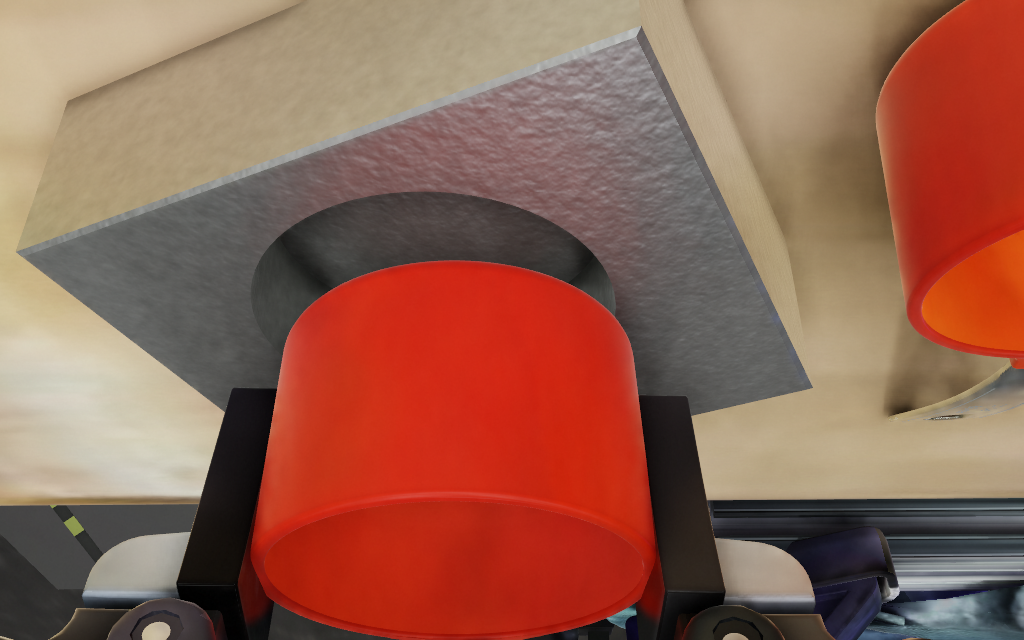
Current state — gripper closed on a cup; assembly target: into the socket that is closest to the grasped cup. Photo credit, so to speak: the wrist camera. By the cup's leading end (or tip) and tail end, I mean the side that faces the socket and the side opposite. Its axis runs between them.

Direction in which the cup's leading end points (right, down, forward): [-0.01, -0.83, 0.55]
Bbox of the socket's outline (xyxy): [252, 191, 614, 408]
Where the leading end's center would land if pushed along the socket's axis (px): [460, 332]

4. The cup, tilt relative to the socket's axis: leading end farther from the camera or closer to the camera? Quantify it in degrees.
Closer, 2.6°

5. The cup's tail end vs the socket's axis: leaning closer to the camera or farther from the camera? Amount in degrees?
Farther, 2.6°

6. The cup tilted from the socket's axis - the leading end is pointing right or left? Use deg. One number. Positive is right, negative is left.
-0.9

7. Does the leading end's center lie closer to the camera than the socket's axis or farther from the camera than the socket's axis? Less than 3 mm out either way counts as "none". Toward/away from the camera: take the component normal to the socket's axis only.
Farther

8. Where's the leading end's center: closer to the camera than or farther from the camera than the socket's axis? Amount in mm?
Farther, 4.4 mm
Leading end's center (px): [459, 352]
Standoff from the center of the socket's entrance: 3.6 mm
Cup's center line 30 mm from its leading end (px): [455, 544]
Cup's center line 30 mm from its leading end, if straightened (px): [452, 539]
